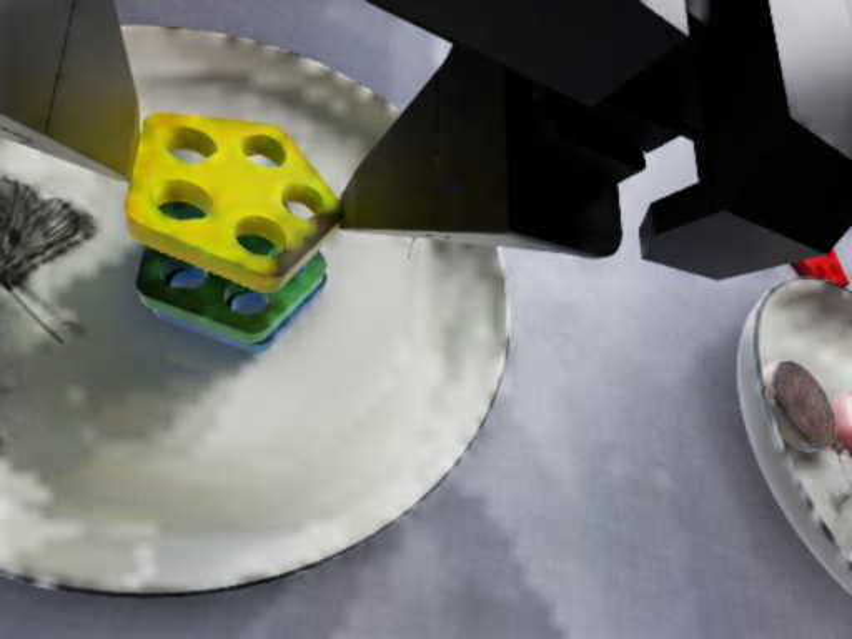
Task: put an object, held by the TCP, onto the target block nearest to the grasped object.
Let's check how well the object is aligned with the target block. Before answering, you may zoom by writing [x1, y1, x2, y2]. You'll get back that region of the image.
[50, 110, 360, 420]
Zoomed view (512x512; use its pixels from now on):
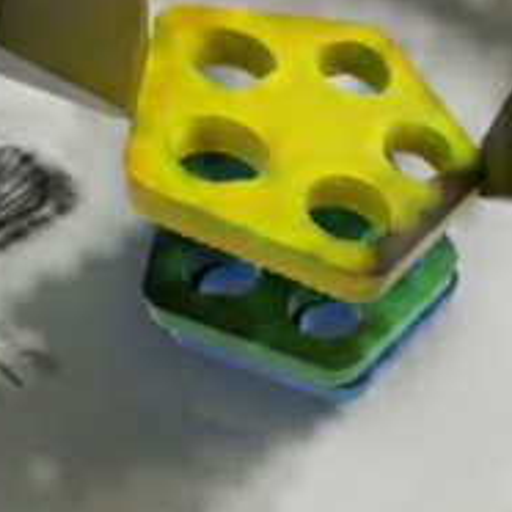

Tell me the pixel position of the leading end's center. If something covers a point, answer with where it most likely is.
(310,158)

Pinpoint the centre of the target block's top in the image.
(306,234)

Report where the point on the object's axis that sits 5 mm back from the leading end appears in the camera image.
(315,138)

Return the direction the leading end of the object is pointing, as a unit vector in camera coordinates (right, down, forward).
[-0.47, 0.45, 0.75]

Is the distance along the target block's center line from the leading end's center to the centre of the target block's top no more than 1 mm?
no

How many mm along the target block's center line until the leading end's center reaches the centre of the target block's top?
18.3 mm

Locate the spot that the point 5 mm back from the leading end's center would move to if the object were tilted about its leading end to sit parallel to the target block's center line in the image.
(311,138)

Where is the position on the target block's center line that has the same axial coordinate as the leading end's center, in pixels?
(306,174)

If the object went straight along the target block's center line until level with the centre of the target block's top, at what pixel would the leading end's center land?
(310,219)

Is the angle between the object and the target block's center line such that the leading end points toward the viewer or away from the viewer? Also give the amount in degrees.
toward, 3.0°

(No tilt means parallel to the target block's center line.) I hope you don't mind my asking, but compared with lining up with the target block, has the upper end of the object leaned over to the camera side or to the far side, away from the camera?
Far side

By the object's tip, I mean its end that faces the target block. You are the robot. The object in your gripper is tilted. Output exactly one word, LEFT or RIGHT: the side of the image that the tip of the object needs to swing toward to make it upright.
RIGHT

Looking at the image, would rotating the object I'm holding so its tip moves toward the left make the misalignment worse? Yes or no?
Yes

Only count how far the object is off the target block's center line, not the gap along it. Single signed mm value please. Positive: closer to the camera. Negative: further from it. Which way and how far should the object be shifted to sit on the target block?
3.3

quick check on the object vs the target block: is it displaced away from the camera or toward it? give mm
away from the camera, 3.3 mm

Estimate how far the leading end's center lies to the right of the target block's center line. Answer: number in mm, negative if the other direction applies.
0.6
